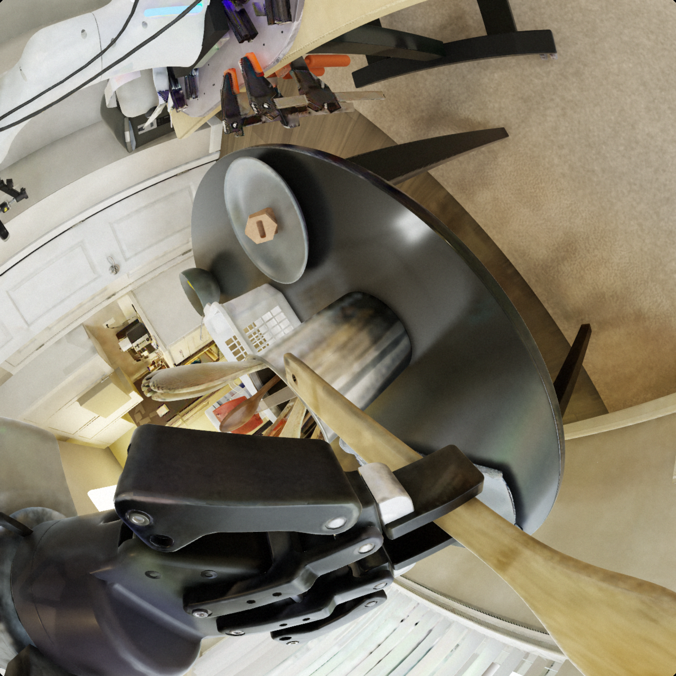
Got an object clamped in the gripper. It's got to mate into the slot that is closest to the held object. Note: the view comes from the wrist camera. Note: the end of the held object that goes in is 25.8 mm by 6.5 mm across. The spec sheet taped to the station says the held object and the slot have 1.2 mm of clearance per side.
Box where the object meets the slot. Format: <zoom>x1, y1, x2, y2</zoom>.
<zoom>90, 160, 430, 500</zoom>
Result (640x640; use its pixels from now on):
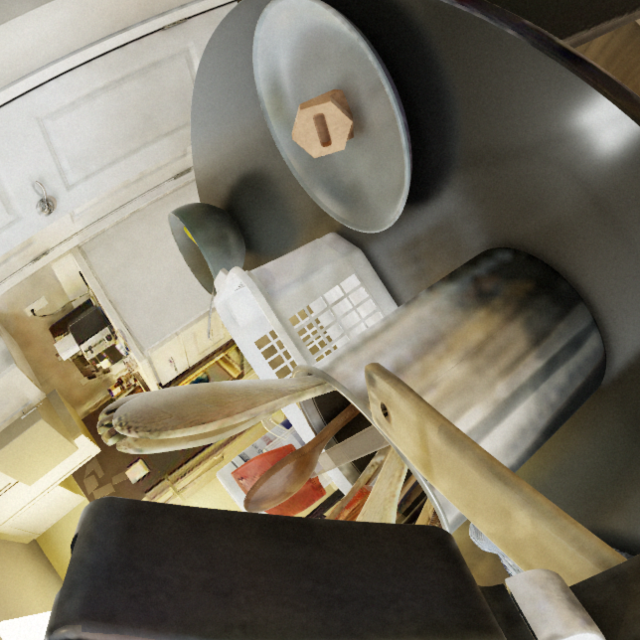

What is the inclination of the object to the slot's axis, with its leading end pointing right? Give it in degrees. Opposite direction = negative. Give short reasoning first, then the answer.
Leading end at (373, 391)
50 mm back along its center line: (434, 451)
If it were straight, that would be at (398, 499)
The difference has a component of 44.9 px right
At about 3.24 px/mm, that's 44.9 / 3.24 = 13.9 mm
Its rear end leans asin(13.9 / 50) = 16° that way, so its leading end points left
So: -16

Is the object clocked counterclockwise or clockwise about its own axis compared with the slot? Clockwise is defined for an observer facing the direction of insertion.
clockwise

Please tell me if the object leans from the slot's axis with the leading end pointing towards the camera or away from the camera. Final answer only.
away

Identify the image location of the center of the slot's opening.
(322, 130)

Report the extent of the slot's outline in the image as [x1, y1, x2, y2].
[312, 111, 332, 148]

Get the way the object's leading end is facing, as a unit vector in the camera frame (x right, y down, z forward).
[-0.49, -0.29, 0.82]

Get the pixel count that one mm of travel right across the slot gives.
1.3

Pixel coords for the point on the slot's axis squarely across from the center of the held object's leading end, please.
(374, 392)

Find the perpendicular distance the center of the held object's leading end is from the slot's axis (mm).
0.7 mm
